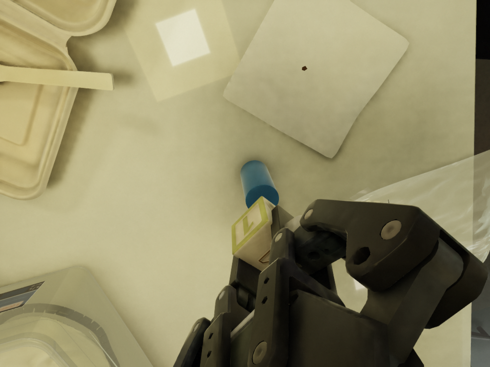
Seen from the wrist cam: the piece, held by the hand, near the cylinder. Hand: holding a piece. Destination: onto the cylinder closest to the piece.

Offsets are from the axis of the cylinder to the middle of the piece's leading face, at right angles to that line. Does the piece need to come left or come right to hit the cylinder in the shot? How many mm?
Right, 4 mm

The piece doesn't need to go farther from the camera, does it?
Yes, it does.

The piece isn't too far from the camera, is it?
No, it isn't.
